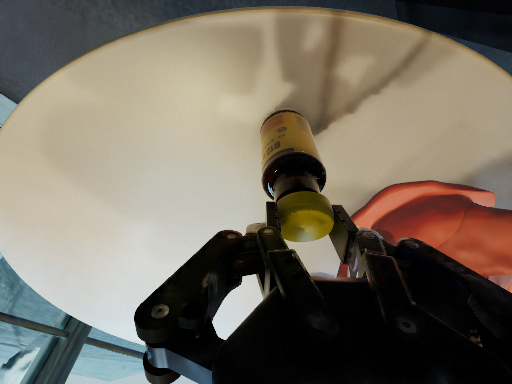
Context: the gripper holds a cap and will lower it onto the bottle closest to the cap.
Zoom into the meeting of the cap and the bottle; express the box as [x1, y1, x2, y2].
[250, 150, 360, 260]
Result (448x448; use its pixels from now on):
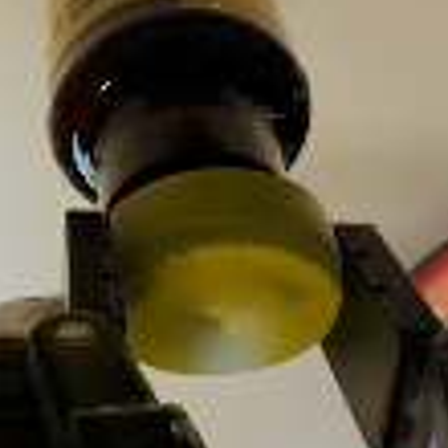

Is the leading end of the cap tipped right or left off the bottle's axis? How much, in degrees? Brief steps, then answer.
Leading end at (210, 246)
10 mm back along its center line: (217, 295)
If it were straight, that would be at (219, 290)
The difference has a component of 2.4 px left
At about 6.24 px/mm, that's 2.4 / 6.24 = 0.4 mm
Its rear end leans asin(0.4 / 10) = 2° that way, so its leading end points right
So: 2° right

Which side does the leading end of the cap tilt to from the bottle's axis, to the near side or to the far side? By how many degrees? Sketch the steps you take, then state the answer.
Leading end at (210, 246)
10 mm back along its center line: (217, 295)
If it were straight, that would be at (219, 290)
The difference has a component of 4.7 px to the far side
At about 4.05 px/mm, that's 4.7 / 4.05 = 1.2 mm
Its rear end leans asin(1.2 / 10) = 7° that way, so its leading end points to the near side
So: 7° to the near side

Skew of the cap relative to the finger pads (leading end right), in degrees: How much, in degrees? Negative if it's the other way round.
-1

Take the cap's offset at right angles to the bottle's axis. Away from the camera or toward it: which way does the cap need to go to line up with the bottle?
toward

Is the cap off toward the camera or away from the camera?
away from the camera
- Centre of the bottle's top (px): (197, 224)
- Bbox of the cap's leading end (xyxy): [93, 168, 331, 311]
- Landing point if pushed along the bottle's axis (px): (208, 235)
